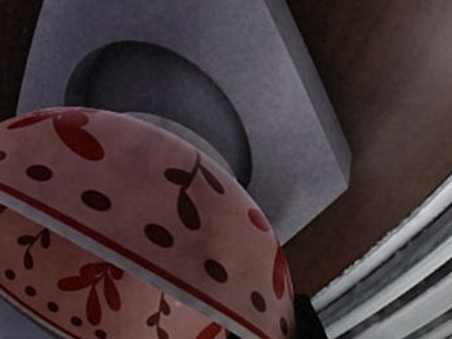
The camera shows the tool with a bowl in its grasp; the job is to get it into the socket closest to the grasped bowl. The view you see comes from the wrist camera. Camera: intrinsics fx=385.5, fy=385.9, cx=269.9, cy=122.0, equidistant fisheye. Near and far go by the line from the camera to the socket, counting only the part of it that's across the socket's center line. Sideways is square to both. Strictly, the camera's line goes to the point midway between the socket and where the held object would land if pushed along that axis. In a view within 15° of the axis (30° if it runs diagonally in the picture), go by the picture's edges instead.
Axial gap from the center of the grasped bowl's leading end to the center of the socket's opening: 7.5 mm
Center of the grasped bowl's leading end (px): [162, 176]

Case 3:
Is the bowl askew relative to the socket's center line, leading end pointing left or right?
Left

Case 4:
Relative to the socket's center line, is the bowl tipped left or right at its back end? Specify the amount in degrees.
Right, 8.2°
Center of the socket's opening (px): [147, 147]

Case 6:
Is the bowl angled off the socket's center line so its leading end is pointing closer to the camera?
Yes

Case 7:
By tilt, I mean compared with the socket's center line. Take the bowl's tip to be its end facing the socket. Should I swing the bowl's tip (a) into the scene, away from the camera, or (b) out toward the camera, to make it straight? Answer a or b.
a
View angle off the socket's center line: 44.4°
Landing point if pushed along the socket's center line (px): [171, 164]
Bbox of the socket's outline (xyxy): [63, 41, 251, 230]

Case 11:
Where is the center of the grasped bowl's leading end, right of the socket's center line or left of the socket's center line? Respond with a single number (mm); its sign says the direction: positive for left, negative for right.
-11.0
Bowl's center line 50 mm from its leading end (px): [96, 302]
